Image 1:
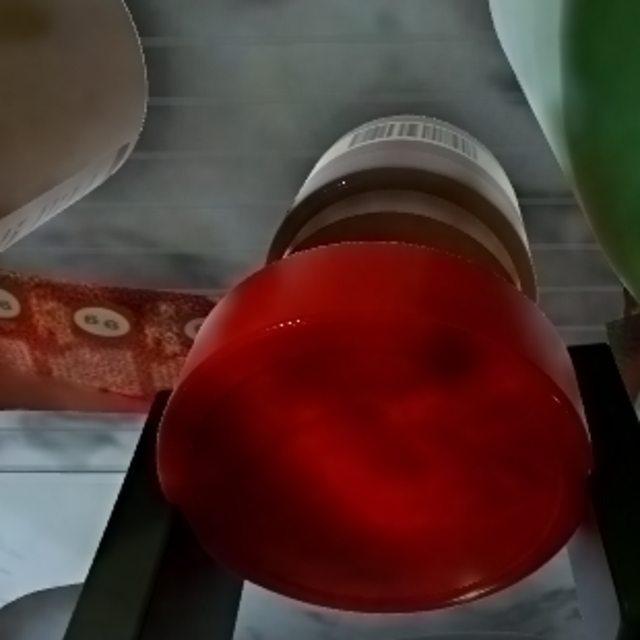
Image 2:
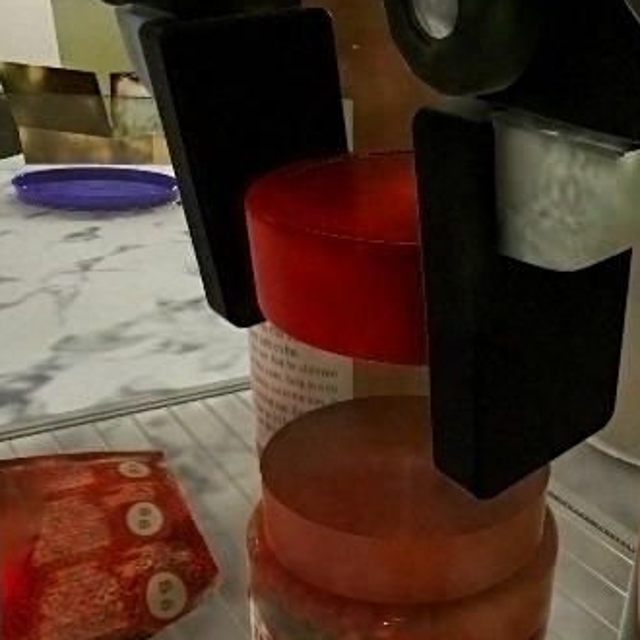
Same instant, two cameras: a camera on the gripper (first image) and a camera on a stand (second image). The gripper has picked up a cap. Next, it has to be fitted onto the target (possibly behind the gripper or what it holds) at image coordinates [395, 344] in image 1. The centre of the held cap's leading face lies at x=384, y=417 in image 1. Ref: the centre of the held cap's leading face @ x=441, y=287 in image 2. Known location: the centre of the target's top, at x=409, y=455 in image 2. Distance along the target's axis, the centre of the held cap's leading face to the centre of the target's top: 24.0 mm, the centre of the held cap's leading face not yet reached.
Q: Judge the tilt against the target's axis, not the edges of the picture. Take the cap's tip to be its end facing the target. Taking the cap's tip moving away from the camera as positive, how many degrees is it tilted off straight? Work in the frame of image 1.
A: -5°

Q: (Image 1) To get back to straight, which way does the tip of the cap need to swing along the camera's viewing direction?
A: Away from the camera
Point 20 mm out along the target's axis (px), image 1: x=383, y=422

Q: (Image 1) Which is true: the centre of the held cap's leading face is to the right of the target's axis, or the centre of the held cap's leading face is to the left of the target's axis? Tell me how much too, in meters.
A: 0.0000 m
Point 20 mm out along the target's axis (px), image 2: x=413, y=319
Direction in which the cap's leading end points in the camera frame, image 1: [0.00, -0.68, 0.74]
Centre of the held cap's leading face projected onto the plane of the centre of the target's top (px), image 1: x=398, y=322
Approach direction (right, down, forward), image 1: [0.02, -0.60, 0.80]
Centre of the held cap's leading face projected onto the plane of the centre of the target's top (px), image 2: x=433, y=451

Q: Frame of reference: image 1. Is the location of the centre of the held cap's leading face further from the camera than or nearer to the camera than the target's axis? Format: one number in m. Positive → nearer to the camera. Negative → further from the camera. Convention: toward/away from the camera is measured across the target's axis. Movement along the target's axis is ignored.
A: 0.0037

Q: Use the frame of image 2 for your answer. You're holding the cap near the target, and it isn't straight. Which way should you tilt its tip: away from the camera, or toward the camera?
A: toward
